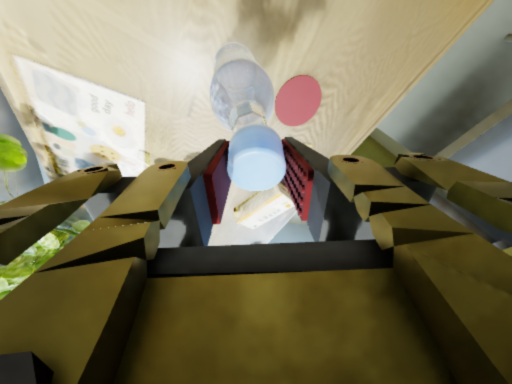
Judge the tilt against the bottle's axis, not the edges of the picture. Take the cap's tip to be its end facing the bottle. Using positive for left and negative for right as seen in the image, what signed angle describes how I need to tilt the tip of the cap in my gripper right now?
7°
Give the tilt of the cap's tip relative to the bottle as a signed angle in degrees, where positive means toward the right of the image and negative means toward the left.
+7°
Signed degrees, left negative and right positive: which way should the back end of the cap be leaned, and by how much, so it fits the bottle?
+7°
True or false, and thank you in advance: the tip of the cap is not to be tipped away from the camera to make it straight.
False
